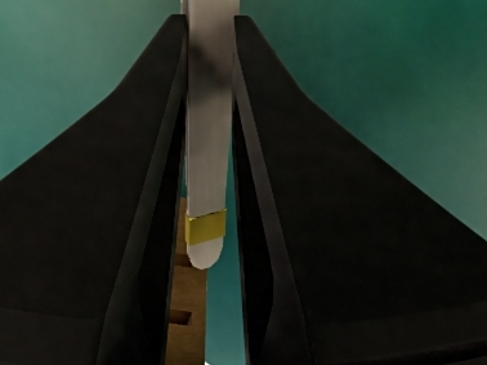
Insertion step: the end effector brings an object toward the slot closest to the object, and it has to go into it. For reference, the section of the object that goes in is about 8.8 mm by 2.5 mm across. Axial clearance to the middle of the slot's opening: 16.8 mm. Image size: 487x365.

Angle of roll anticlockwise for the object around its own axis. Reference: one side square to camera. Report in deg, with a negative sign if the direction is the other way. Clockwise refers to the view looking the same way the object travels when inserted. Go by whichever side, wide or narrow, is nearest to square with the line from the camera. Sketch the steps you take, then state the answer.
Across its leading end, its midline runs from (193, 268) to (215, 261)
Square to the camera, that would run from (192, 265) to (216, 265)
So it's rolled about 24° anticlockwise
Final answer: 24

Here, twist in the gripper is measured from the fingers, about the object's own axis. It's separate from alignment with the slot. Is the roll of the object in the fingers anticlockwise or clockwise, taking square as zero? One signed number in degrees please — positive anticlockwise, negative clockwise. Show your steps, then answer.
Across its leading end, its midline runs from (193, 268) to (215, 261)
Square in the fingers, that would run from (192, 265) to (216, 265)
So it's rolled about 24° anticlockwise
Final answer: 24

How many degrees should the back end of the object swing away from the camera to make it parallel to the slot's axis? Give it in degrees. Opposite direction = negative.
4

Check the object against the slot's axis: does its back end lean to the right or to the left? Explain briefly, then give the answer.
Leading end at (204, 265)
50 mm back along its center line: (206, 98)
If it were straight, that would be at (257, 100)
The difference has a component of 49.9 px to the left
At about 5.13 px/mm, that's 49.9 / 5.13 = 9.7 mm
Its back end leans asin(9.7 / 50) = 11° that way, so its leading end points to the right
Final answer: left

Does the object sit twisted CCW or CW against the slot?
It sits twisted 25° CCW.

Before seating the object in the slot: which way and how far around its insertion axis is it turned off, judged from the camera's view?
counterclockwise 25°

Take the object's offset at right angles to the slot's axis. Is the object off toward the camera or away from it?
away

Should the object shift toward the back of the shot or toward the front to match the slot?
Toward the front

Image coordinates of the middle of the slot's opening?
(169, 315)

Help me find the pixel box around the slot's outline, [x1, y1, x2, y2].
[145, 305, 192, 326]

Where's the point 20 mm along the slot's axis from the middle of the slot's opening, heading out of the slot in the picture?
(185, 267)

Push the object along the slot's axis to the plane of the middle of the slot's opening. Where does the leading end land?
(190, 305)
